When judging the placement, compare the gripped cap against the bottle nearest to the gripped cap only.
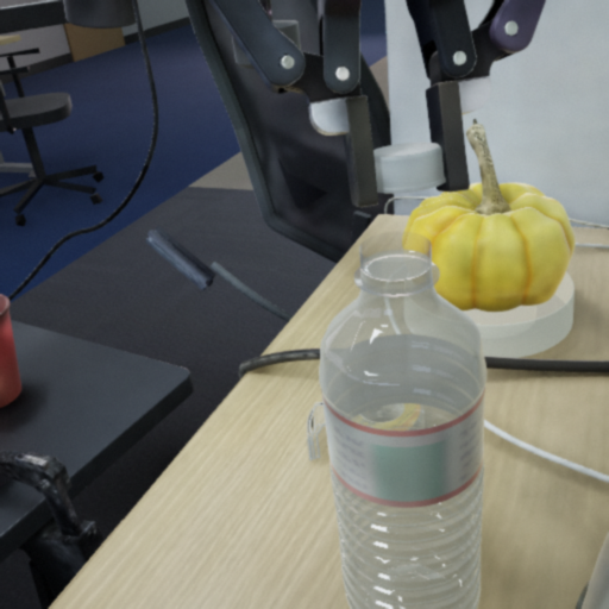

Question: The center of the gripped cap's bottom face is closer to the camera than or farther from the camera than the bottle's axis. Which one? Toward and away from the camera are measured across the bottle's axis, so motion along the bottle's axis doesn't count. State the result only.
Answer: Farther
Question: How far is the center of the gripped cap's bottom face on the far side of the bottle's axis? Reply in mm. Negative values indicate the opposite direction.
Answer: 20
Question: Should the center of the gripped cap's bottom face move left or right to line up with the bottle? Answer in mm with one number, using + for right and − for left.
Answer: -5
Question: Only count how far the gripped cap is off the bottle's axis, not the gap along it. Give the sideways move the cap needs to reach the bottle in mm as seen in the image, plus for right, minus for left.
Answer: -5 mm
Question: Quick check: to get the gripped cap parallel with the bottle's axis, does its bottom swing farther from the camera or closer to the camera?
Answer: Farther
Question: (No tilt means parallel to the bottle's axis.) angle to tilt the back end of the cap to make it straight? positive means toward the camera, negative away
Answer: +7.1°
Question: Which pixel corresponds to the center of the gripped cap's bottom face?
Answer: [406, 183]
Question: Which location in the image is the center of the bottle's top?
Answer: [395, 264]
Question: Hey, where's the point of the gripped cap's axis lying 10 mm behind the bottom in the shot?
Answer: [404, 155]
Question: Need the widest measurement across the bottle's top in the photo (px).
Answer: 71 px
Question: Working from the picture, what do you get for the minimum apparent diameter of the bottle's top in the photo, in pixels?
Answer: 32 px
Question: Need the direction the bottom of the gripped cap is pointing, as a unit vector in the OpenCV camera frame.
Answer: [0.13, 0.92, 0.37]
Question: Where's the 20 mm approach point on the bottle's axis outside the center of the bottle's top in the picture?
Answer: [393, 212]
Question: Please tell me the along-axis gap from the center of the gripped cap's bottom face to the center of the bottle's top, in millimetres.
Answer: 23 mm
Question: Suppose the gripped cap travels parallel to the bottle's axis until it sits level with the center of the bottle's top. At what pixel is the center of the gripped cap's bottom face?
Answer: [408, 240]
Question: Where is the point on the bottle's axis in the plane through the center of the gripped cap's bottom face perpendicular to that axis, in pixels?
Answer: [392, 203]
